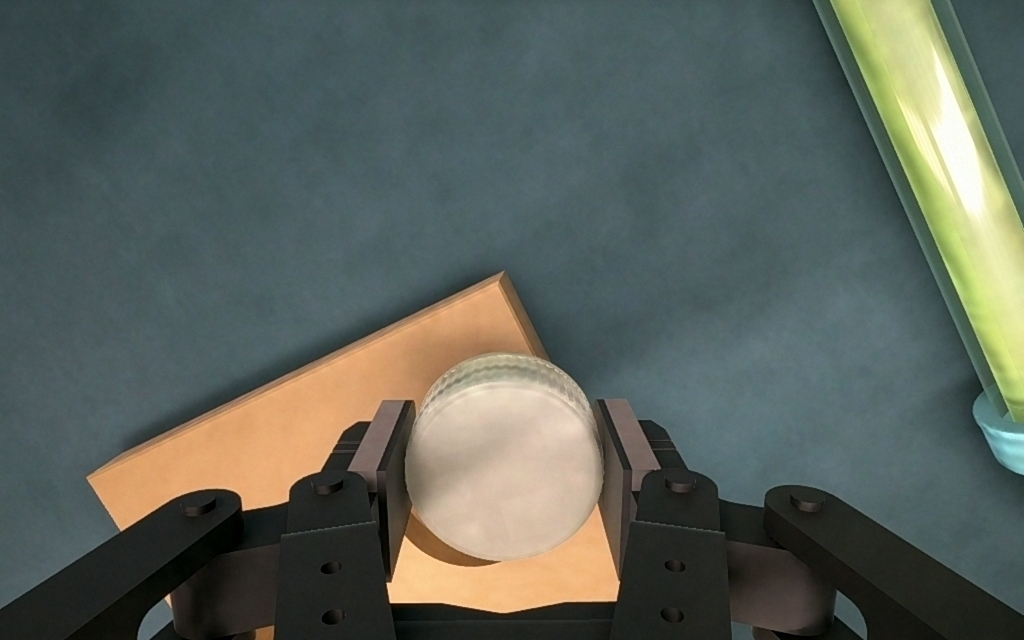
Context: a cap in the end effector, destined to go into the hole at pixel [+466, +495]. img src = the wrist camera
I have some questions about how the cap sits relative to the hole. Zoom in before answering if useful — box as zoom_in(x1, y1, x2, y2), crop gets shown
zoom_in(290, 20, 890, 620)
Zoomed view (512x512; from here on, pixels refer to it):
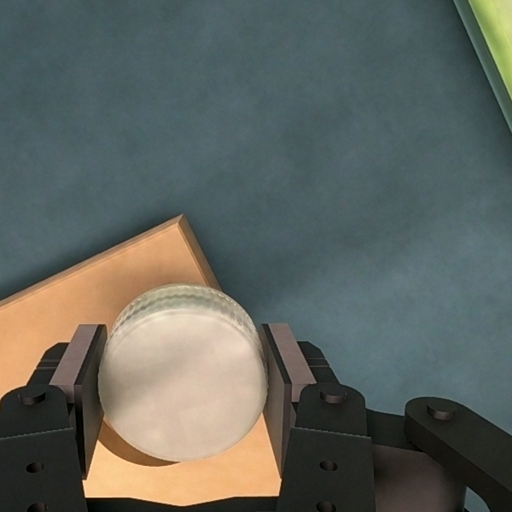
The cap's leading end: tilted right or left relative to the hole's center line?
left
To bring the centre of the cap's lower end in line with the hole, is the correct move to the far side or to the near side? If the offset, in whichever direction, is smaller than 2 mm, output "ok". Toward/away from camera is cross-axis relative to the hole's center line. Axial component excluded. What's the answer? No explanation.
far side
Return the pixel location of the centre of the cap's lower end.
(183, 356)
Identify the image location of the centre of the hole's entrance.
(150, 405)
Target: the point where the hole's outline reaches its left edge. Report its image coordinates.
(84, 386)
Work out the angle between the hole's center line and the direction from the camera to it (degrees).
29°
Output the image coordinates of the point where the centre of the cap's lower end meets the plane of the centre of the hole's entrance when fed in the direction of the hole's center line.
(191, 325)
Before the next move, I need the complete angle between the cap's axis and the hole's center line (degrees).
5°
